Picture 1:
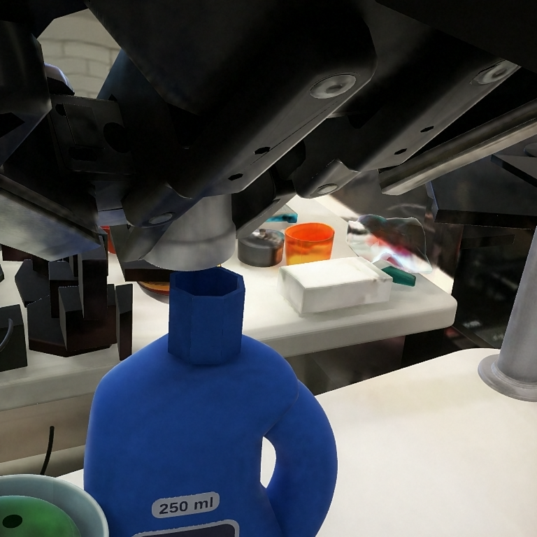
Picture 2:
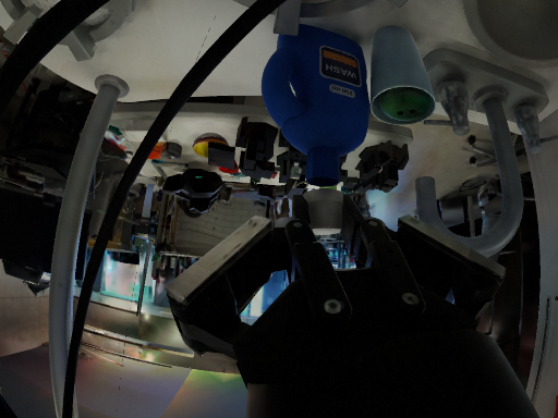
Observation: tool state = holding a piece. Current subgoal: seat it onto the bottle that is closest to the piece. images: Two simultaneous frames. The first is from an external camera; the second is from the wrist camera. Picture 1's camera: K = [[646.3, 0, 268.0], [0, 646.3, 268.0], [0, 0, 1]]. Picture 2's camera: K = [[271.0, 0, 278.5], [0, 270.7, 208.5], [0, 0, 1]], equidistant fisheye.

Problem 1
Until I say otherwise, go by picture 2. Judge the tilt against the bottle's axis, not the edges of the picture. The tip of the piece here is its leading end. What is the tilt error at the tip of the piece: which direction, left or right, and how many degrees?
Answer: Left, 4°
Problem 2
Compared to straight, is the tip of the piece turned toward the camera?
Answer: No
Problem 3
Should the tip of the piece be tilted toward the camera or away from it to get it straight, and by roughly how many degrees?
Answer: Toward the camera, 3°
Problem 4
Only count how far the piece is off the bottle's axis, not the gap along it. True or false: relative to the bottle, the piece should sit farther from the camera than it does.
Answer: False
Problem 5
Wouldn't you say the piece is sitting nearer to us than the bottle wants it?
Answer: No
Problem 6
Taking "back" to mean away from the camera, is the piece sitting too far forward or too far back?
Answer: too far back
